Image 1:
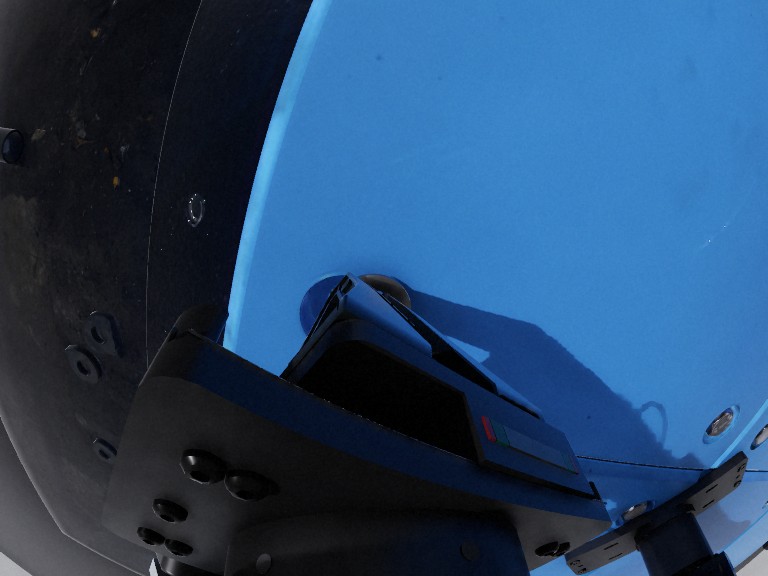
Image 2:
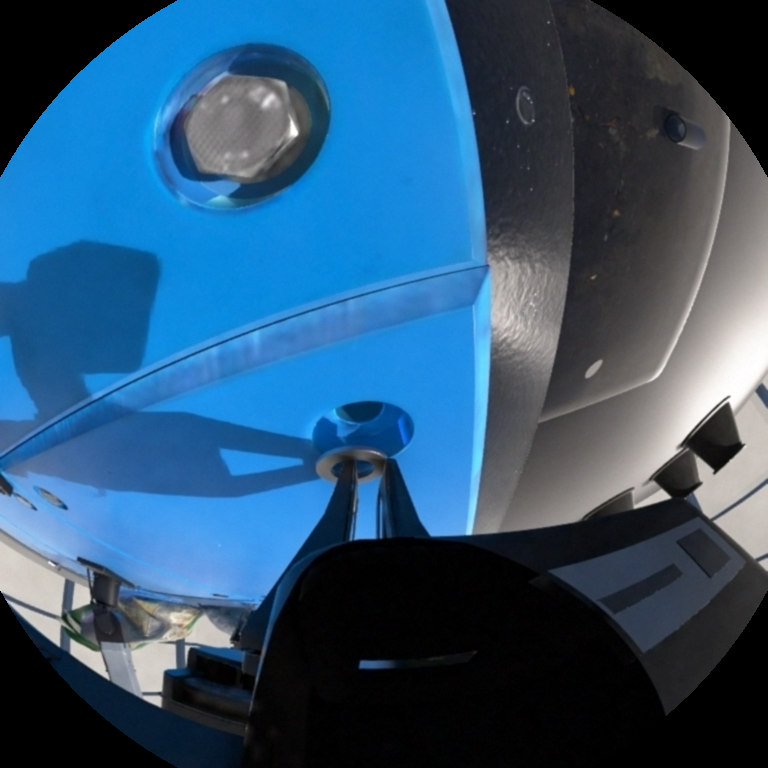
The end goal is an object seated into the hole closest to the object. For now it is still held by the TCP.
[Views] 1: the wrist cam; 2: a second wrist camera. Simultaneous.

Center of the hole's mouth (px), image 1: (346, 319)
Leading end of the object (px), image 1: (373, 308)
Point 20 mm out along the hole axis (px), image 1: (339, 345)
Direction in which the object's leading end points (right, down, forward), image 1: [-0.01, -0.38, 0.92]
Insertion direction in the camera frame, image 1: [0.04, -0.42, 0.91]
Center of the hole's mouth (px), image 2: (363, 437)
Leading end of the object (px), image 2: (352, 464)
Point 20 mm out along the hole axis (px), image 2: (370, 482)
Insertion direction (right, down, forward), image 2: [-0.16, -0.68, 0.72]
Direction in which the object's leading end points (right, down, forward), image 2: [-0.14, -0.72, 0.68]
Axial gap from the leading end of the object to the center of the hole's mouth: 3.7 mm
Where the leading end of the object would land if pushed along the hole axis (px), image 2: (351, 456)
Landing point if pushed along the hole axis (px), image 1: (374, 304)
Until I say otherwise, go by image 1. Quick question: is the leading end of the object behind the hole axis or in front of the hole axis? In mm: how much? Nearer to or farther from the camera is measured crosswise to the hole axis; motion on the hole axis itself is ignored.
In front, 9.9 mm
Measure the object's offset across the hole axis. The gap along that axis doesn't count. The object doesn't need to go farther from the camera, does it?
Yes, it does.
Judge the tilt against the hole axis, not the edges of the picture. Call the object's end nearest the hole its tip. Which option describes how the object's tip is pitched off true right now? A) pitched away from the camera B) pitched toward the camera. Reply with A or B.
A
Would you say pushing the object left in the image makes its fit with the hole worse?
No
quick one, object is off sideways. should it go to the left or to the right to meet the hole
to the left
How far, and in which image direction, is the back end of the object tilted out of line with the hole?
2° to the right
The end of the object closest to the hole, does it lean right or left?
It leans left.
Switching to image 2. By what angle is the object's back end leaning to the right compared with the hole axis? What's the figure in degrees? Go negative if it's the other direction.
-1
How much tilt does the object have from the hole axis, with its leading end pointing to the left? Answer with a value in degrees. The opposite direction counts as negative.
-1
